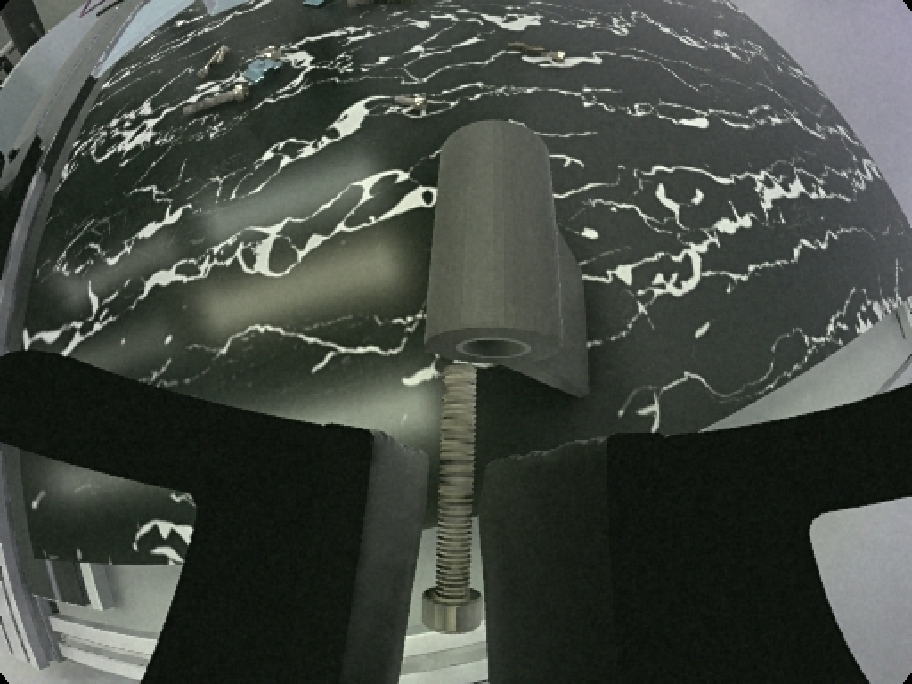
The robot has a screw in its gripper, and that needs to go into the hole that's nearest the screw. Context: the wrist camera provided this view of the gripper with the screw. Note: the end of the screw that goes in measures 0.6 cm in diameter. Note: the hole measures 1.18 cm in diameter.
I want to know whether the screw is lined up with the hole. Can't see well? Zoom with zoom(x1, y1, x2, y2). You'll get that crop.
zoom(310, 270, 570, 530)
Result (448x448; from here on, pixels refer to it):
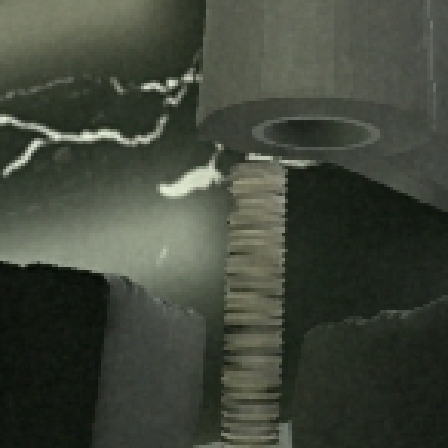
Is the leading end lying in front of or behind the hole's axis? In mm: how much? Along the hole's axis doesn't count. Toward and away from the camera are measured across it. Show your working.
Leading end at (258, 164), hole at (316, 134)
Gap along the axis ≈ 4.1 mm
Pushed straight in, it lands at (260, 126)
Its miss has a component of 6.3 px toward the viewer
Scale that way ≈ 2.57 px/mm
Offset = 6.3 / 2.57 = 2.5 mm
Answer: 2.5 mm in front
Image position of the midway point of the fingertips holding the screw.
(253, 337)
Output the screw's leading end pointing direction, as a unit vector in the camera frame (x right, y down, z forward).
[0.03, -0.95, 0.31]
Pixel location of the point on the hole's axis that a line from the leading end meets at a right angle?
(315, 171)
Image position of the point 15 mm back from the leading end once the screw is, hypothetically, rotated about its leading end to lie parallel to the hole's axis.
(251, 312)
